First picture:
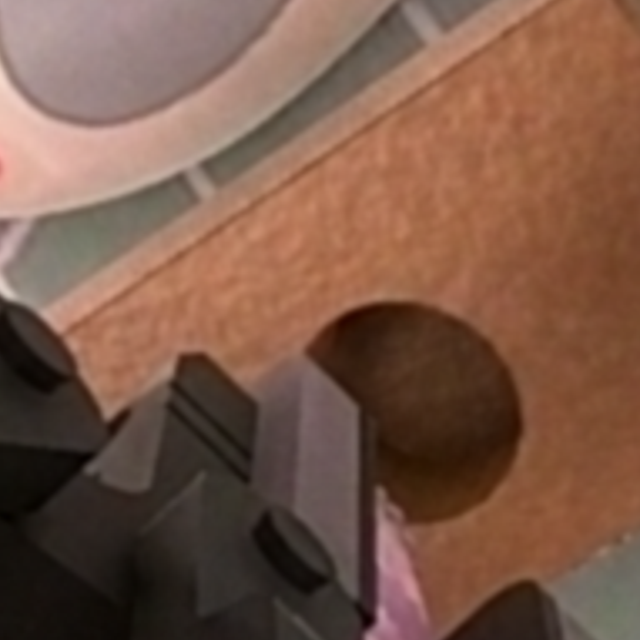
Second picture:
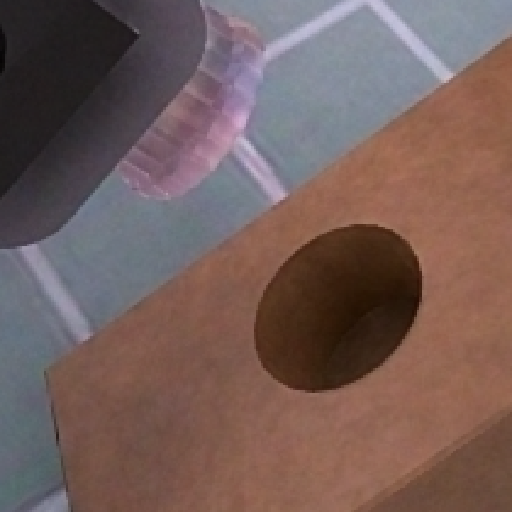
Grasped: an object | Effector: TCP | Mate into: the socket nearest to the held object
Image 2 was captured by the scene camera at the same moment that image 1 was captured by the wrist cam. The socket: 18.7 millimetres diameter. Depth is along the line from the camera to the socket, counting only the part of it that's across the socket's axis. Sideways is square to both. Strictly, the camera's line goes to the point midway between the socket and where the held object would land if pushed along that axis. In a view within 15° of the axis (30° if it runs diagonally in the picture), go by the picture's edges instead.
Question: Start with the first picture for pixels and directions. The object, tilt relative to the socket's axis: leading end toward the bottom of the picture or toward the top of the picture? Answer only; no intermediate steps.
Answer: Down

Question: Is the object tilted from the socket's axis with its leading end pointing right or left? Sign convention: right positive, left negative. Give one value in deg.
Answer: -18

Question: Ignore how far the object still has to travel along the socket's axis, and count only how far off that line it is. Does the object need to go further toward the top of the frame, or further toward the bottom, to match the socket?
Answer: Further toward the top

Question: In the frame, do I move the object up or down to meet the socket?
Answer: up
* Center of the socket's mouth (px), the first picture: (404, 413)
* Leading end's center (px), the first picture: (299, 564)
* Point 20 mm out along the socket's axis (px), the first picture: (347, 504)
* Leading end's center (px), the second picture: (205, 114)
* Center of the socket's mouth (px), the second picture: (335, 304)
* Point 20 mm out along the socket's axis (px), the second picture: (226, 187)
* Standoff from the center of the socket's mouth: 27.1 mm
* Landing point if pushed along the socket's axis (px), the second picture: (355, 284)
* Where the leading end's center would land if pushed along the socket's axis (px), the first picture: (381, 435)
